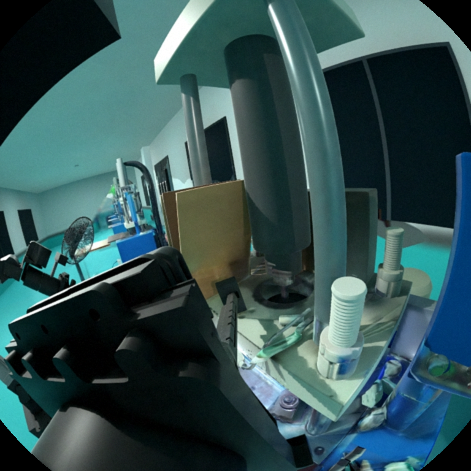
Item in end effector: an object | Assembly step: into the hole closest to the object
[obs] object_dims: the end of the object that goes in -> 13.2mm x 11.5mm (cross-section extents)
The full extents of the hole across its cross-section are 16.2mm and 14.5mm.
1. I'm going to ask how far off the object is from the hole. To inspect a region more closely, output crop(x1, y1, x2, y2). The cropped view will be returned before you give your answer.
crop(180, 240, 280, 340)
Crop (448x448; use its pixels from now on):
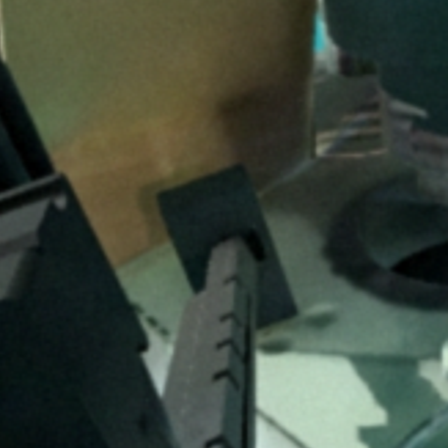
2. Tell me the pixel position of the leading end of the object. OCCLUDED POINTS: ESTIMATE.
(234, 256)
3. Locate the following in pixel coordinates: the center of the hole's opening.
(243, 249)
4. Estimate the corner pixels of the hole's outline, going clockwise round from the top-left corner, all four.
(218, 238), (255, 225), (267, 258), (231, 272)
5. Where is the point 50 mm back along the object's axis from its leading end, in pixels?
(230, 298)
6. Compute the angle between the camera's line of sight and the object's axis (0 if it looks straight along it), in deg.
16°
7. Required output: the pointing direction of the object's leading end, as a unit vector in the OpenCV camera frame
[0.01, 0.02, 1.00]
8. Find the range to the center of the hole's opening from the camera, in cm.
35.5 cm
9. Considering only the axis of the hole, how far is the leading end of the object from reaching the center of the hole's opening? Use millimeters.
9.1 mm
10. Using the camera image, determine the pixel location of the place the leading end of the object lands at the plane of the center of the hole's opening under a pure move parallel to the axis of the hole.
(230, 244)
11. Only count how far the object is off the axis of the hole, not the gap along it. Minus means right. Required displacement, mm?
-4.0 mm
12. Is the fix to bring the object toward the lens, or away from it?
Away from the lens, 4.1 mm.
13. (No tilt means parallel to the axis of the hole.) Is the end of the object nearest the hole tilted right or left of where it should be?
right
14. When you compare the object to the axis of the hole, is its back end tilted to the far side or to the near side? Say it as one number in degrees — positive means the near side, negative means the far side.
18
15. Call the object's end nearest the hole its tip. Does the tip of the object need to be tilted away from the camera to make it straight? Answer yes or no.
no
